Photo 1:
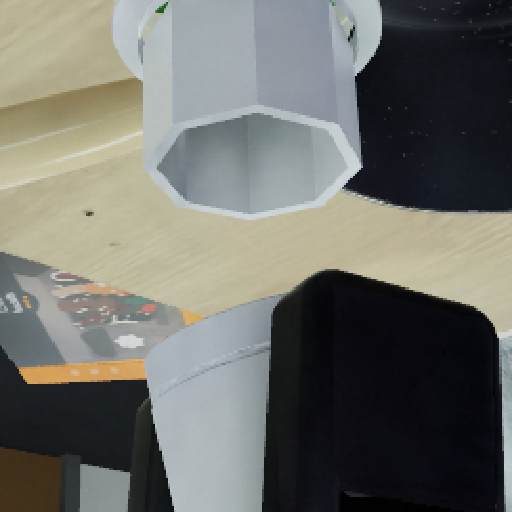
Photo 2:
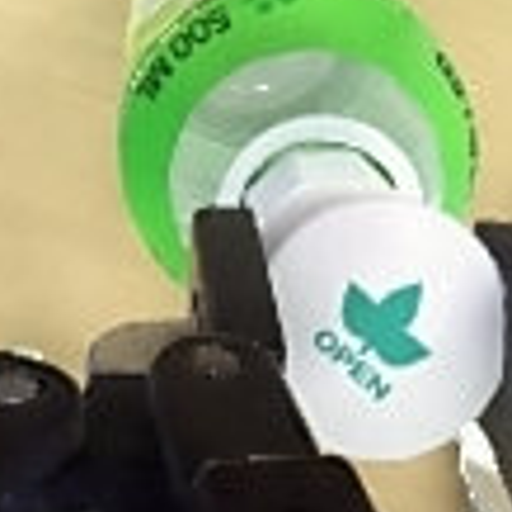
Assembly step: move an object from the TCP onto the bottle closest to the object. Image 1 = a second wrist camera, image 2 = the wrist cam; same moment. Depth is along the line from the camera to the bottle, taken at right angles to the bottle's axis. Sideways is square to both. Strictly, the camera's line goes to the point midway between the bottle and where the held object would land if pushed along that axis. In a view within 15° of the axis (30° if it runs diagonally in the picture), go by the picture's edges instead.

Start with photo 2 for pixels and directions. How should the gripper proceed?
Swing the object's tail end 7° left and 12° away from the camera, pivoting on its leading end. Move the object 2.2 mm away from the camera. Then push it straight on.
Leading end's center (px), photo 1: (280, 332)
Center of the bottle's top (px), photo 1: (253, 167)
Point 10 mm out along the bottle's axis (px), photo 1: (256, 245)
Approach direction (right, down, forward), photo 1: [-0.07, -0.91, 0.40]
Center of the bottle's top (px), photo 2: (334, 260)
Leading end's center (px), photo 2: (349, 300)
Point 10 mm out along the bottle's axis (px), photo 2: (343, 286)
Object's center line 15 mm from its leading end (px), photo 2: (372, 319)
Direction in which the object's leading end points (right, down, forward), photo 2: [0.00, 0.02, 1.00]
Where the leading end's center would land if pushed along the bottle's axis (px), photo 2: (330, 246)
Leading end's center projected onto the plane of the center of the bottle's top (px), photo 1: (272, 168)
